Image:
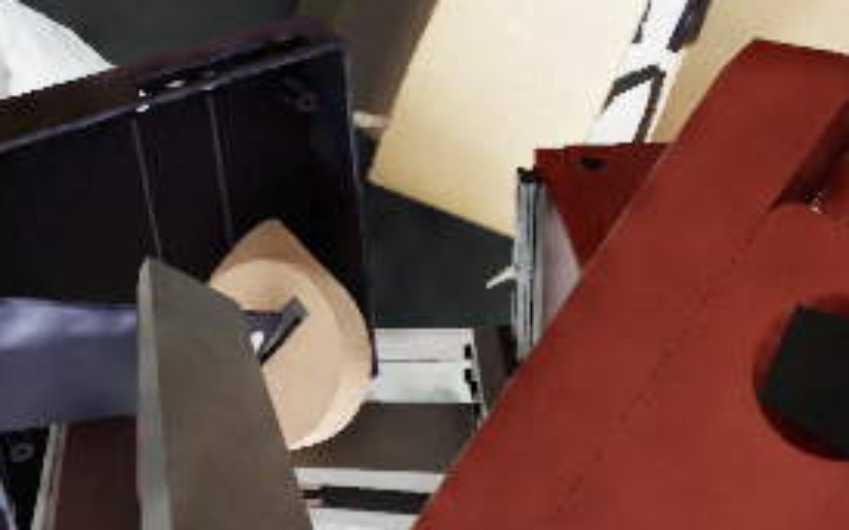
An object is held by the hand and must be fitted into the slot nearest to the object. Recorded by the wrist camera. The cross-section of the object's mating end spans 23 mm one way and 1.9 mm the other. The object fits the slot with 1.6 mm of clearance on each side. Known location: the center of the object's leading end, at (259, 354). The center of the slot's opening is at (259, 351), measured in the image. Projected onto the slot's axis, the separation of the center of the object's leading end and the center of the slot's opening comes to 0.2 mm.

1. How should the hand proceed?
Roll the object 12.1° clockwise, as seen from its back end. Then slide it straight in.

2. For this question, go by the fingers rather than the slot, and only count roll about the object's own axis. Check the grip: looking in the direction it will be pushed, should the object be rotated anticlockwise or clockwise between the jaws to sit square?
It should be rotated clockwise between the jaws.

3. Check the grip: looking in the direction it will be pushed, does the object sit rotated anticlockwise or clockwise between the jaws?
It sits rotated anticlockwise between the jaws.

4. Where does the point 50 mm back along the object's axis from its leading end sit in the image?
(137, 361)

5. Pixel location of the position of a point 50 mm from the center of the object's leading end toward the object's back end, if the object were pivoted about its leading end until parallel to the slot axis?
(136, 357)

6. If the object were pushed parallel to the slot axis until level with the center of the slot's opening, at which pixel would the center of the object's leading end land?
(259, 354)
